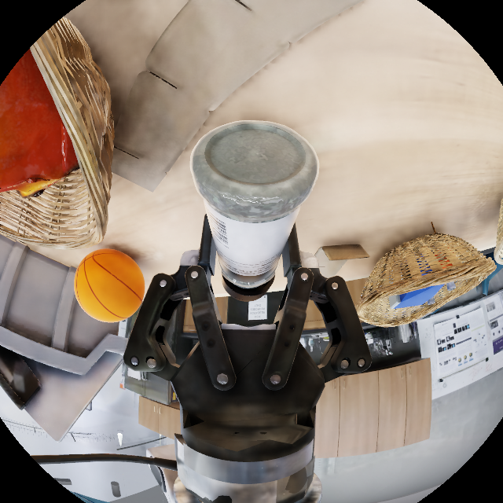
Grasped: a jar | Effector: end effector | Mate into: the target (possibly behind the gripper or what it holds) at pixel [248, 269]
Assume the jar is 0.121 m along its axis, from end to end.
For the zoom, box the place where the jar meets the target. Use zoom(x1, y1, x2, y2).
zoom(100, 70, 380, 350)
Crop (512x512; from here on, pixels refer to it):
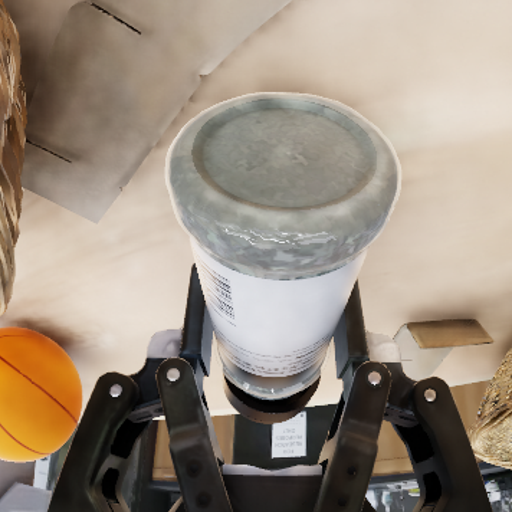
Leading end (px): (271, 357)
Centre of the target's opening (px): (272, 365)
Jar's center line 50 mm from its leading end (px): (274, 308)
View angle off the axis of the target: 26.0 degrees
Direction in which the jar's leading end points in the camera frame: [-0.04, 0.41, 0.91]
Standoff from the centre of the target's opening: 9 mm
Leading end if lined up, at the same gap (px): (275, 357)
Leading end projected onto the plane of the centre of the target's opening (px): (268, 365)
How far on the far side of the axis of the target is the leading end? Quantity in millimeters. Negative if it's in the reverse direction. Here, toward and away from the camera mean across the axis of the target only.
-1
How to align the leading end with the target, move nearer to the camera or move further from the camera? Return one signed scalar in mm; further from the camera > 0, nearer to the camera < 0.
1
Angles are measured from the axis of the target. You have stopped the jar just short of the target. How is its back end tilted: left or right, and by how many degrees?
Left, 4.5°
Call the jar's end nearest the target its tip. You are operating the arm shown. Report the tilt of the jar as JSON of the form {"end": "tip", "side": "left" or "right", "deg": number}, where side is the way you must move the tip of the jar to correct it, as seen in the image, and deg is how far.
{"end": "tip", "side": "left", "deg": 4.5}
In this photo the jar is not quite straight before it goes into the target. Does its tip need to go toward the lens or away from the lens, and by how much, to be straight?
Toward the lens, 7.3°
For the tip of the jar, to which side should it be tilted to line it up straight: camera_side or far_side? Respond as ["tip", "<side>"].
["tip", "camera_side"]
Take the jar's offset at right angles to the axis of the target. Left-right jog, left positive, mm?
-2 mm
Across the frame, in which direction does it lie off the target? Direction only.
left
